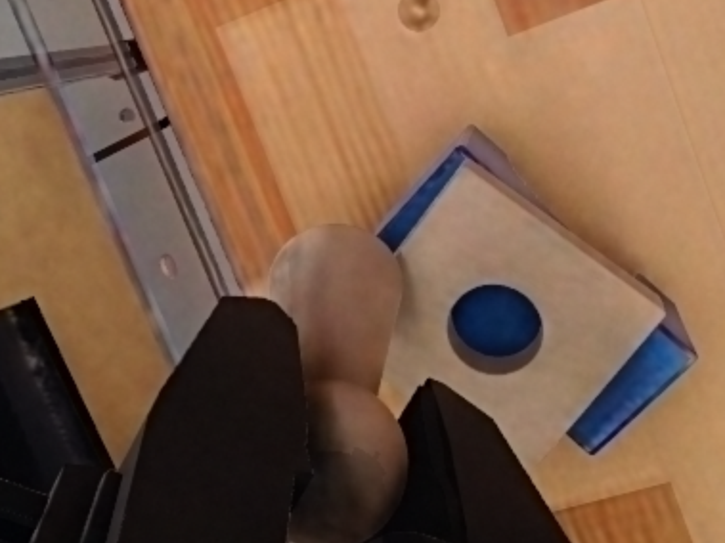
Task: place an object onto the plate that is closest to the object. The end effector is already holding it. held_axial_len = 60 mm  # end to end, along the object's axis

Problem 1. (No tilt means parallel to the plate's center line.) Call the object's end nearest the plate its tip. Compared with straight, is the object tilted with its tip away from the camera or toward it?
It's tilted with its tip toward the camera.
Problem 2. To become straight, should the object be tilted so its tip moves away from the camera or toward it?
It should be tilted so its tip moves away from the camera.
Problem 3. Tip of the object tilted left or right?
Left
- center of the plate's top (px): [493, 329]
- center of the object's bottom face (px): [335, 284]
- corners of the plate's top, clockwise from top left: [462, 163], [670, 314], [522, 485], [328, 342]
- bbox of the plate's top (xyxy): [328, 163, 670, 485]
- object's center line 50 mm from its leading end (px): [328, 461]
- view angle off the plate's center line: 21 deg
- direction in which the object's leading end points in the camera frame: [-0.03, -0.30, 0.95]
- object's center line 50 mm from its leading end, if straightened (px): [248, 413]
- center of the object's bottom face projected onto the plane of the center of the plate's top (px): [345, 270]
